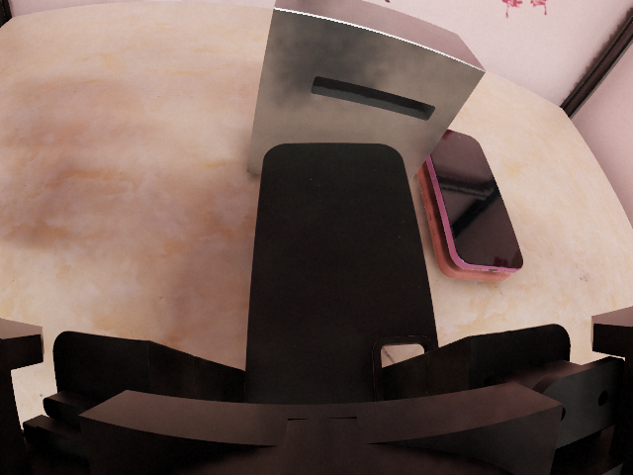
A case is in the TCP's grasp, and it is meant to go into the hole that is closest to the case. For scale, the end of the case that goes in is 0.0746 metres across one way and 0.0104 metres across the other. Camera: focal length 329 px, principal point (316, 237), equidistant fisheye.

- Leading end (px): (332, 148)
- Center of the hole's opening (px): (376, 98)
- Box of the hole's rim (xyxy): [310, 75, 436, 121]
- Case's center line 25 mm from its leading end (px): (335, 182)
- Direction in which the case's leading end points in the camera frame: [-0.01, -0.86, 0.51]
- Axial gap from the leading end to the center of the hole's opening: 26.4 mm
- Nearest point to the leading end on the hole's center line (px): (383, 127)
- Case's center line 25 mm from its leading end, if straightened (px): (335, 182)
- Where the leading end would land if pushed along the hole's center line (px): (330, 118)

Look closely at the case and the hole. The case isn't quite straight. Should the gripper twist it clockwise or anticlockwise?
clockwise

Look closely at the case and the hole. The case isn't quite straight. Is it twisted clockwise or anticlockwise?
anticlockwise

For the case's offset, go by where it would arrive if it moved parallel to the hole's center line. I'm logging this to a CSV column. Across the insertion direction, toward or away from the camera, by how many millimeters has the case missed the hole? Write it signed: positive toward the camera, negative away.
-9.9

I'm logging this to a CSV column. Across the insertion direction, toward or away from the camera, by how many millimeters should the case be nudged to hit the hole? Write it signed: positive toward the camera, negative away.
9.9

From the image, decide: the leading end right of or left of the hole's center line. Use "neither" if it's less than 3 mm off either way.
Left

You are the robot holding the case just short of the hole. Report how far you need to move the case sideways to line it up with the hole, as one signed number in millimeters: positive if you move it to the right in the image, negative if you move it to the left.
+29.1 mm

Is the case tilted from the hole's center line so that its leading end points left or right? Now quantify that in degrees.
0°
